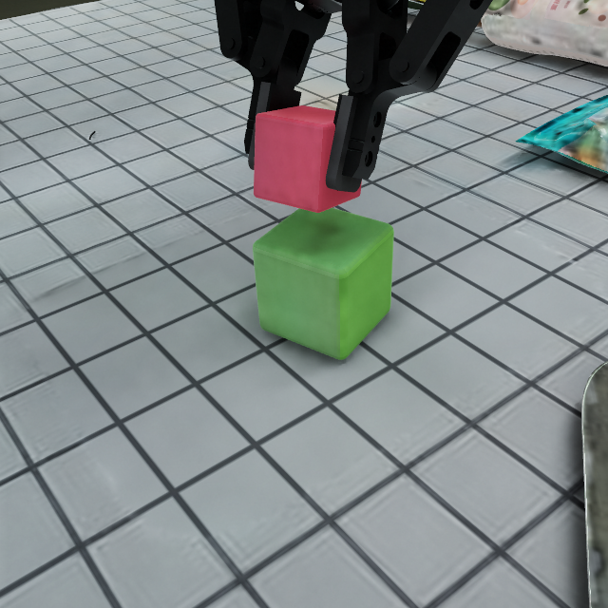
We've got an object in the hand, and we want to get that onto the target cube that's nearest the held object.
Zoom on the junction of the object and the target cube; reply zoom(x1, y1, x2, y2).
zoom(150, 40, 410, 300)
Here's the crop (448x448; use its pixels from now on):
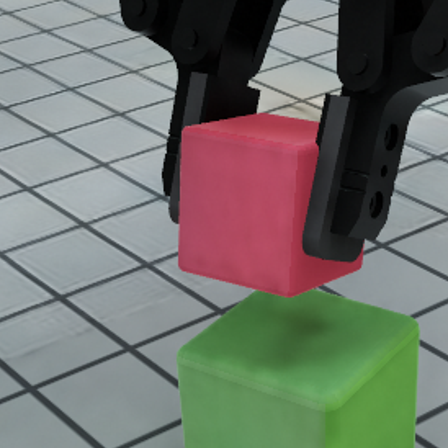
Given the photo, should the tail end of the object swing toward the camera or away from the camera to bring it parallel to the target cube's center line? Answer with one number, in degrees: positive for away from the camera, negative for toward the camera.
-12.0
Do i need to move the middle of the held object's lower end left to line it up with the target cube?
No
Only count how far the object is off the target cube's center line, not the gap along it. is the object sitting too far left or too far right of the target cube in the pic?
too far left
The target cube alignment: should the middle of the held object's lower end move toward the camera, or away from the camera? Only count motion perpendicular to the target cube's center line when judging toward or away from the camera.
Toward
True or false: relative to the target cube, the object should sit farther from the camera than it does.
False
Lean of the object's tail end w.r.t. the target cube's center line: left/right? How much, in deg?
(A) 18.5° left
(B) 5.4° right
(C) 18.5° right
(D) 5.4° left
B
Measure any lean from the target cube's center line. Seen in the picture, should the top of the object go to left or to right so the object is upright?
left
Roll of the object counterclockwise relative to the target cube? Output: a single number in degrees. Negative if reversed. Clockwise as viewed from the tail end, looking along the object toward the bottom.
-0.1
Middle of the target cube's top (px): [298, 331]
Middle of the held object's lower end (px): [271, 270]
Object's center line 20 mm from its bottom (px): [275, 194]
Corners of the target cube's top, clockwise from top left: [174, 347], [272, 273], [419, 315], [330, 399]
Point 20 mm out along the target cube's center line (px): [297, 264]
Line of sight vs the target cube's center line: 59.2°
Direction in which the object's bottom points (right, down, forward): [-0.06, 0.91, 0.42]
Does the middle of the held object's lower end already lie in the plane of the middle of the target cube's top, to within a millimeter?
No
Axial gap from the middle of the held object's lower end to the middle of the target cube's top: 17 mm
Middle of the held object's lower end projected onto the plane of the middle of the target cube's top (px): [273, 326]
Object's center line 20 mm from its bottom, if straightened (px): [268, 199]
